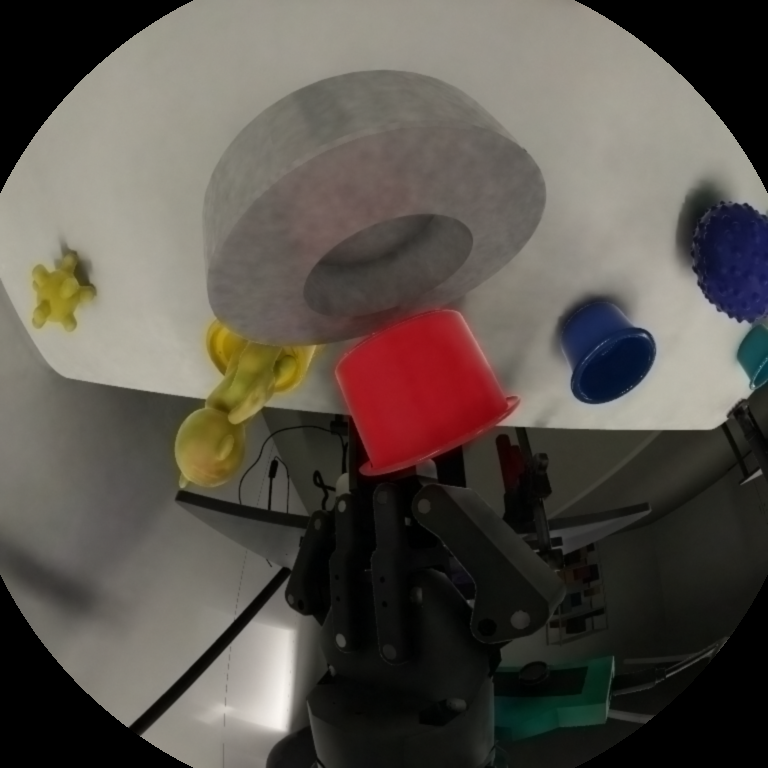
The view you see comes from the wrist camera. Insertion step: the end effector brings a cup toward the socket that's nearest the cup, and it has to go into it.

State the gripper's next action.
Tilt the cup's back end 4° left, pivoting on its leading end. Move the cup 7.3 mm right and 27.2 mm closer to the camera. Then push it straight in.
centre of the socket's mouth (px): [391, 274]
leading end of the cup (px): [397, 341]
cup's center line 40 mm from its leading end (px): [438, 430]
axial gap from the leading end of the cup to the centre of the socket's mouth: 15.5 mm
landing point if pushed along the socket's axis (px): [384, 308]
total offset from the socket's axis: 28.2 mm
